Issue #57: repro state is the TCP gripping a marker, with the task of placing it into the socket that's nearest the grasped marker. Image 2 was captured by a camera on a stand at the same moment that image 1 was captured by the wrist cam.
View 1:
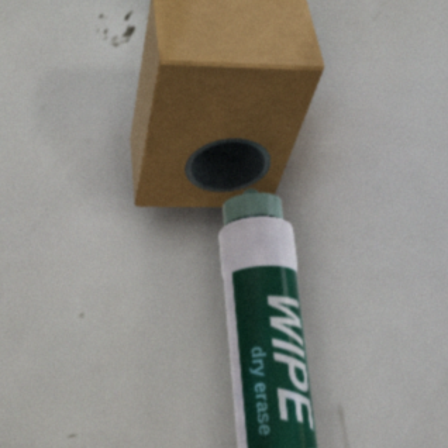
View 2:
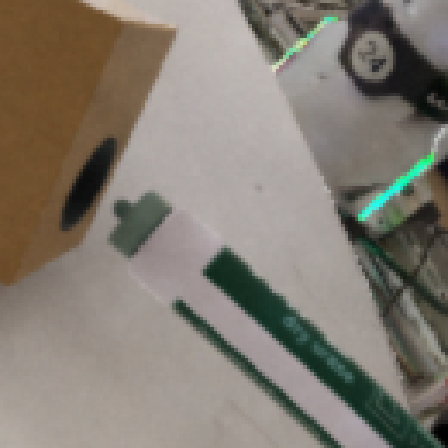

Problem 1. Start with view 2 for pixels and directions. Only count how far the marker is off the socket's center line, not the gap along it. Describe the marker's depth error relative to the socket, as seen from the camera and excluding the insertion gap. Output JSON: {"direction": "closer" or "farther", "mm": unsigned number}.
{"direction": "farther", "mm": 5.6}

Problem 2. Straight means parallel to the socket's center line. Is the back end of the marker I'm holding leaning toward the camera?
No.

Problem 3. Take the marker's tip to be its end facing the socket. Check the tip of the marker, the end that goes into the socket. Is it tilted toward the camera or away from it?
Toward the camera

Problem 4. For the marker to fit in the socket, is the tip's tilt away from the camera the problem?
No

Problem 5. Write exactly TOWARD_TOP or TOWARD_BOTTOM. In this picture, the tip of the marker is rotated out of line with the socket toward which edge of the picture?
TOWARD_TOP

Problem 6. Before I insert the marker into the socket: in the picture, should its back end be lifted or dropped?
Lifted

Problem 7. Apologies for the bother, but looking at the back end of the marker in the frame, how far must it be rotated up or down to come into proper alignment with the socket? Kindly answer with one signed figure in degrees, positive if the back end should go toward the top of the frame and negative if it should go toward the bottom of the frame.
+12°
